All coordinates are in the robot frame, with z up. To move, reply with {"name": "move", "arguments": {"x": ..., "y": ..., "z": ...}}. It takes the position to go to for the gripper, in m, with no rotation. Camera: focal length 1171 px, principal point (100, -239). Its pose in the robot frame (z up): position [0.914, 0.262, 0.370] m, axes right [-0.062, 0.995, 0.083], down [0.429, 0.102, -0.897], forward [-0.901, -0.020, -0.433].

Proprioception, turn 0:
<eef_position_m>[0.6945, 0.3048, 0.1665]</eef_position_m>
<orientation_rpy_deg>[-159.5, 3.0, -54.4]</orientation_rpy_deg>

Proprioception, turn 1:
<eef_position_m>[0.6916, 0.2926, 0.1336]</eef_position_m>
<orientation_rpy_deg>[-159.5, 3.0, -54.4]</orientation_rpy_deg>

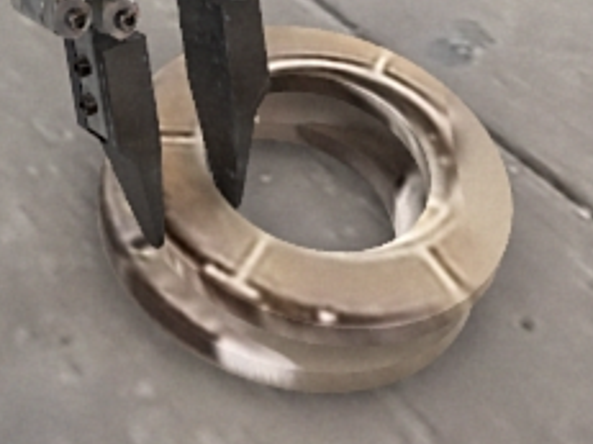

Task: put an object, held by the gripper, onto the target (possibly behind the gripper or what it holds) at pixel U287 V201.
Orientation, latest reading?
[-159.5, 3.0, -54.4]
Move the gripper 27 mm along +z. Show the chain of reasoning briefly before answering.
Now at [0.6916, 0.2926, 0.1336]
Move by [0.0000, 0.0000, 0.0270]
x: 0.6916 + 0.0000 = 0.6916
y: 0.2926 + 0.0000 = 0.2926
z: 0.1336 + 0.0270 = 0.1606
Answer: {"name": "move", "arguments": {"x": 0.6916, "y": 0.2926, "z": 0.1606}}
